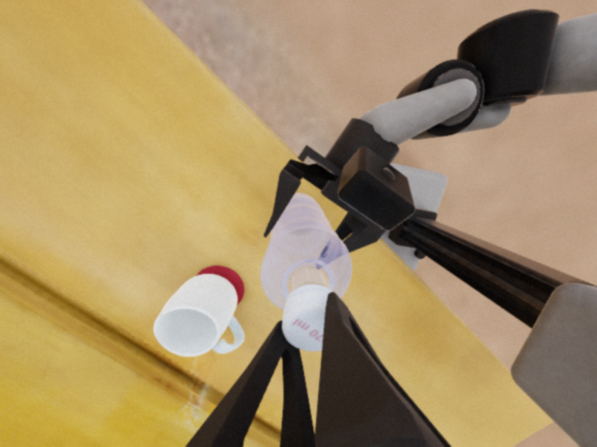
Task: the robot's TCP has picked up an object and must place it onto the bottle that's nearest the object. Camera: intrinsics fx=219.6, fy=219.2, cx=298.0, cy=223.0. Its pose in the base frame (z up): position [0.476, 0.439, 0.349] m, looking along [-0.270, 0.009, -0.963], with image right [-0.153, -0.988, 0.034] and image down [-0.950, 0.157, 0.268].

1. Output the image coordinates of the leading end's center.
(312, 305)
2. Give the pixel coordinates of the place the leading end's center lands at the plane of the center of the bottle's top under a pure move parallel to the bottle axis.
(311, 301)
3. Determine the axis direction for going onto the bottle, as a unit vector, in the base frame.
[0.00, 0.00, -1.00]
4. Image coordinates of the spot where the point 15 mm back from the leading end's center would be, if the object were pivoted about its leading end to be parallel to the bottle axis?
(314, 323)
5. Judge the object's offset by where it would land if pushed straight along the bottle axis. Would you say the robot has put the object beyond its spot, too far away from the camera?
Yes
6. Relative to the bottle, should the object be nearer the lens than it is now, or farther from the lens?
Nearer
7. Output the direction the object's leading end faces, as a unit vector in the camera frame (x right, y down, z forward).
[0.03, -0.38, 0.92]
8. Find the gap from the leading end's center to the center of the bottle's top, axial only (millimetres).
4 mm
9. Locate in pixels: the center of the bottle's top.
(310, 298)
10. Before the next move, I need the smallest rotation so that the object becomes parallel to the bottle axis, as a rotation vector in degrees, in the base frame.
[5, 6, 0]
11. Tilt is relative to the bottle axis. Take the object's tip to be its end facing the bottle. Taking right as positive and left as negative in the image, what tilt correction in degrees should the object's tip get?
-4°
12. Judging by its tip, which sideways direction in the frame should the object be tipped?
Left
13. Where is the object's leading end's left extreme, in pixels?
(285, 307)
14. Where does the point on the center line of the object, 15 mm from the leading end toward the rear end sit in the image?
(313, 325)
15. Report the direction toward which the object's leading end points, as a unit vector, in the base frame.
[0.11, -0.08, -0.99]
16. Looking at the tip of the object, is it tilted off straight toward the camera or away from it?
Toward
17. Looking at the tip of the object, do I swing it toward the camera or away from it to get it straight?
Away
